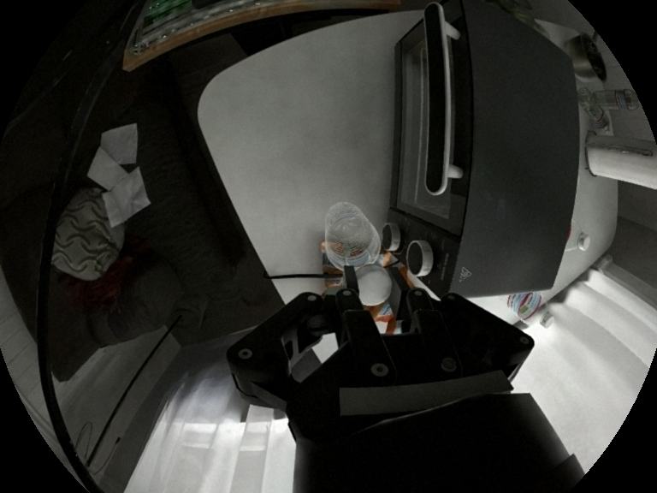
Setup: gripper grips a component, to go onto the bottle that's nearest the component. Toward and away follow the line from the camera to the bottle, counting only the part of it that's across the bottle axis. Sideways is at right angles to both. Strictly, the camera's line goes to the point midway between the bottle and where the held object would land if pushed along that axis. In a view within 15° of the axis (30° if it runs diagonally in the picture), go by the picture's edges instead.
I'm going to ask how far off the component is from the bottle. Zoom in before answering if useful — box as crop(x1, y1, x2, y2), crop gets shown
crop(300, 190, 440, 330)
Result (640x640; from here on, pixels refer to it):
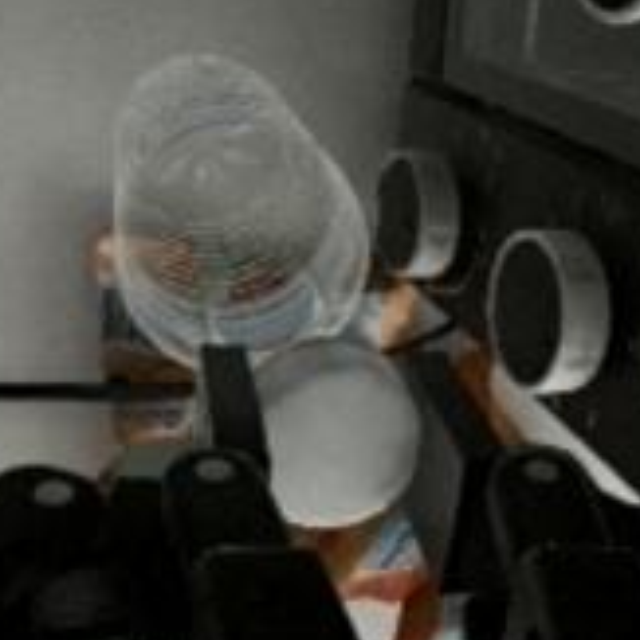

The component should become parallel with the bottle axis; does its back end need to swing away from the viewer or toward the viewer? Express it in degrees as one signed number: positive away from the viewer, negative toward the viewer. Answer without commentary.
0

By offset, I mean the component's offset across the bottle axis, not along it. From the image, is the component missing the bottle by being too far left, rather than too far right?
No

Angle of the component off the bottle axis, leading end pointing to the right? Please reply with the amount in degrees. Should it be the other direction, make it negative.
1

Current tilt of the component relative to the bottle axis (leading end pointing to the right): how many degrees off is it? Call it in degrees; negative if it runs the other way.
1

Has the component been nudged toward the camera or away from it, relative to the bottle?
Toward it

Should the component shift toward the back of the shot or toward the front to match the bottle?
Toward the back

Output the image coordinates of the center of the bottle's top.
[262, 306]

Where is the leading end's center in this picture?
[322, 417]

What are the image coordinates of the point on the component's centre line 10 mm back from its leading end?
[333, 449]

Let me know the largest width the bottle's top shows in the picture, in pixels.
131 px

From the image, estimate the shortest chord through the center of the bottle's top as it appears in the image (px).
117 px

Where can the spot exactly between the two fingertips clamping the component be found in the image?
[317, 399]

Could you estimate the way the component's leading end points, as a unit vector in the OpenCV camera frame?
[0.00, -0.34, 0.94]

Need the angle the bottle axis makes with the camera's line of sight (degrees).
23°

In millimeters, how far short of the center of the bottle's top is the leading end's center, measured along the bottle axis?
69 mm

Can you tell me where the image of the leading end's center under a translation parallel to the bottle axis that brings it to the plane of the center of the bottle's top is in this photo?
[263, 267]

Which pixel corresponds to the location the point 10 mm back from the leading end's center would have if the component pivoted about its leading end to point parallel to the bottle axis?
[334, 449]
